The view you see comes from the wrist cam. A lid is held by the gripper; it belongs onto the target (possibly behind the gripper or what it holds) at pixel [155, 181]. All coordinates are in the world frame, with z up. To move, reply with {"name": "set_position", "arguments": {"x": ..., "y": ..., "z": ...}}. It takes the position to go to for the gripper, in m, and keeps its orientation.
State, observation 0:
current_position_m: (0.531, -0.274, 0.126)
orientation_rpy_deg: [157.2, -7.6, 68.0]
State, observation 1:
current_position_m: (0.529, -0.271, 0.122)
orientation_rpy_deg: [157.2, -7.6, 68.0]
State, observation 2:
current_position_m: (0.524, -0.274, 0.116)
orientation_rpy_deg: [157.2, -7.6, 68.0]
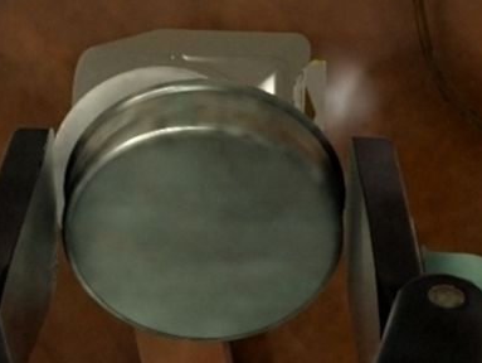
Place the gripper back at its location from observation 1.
{"name": "set_position", "arguments": {"x": 0.529, "y": -0.271, "z": 0.122}}
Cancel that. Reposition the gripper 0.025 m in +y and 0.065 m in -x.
{"name": "set_position", "arguments": {"x": 0.459, "y": -0.249, "z": 0.116}}
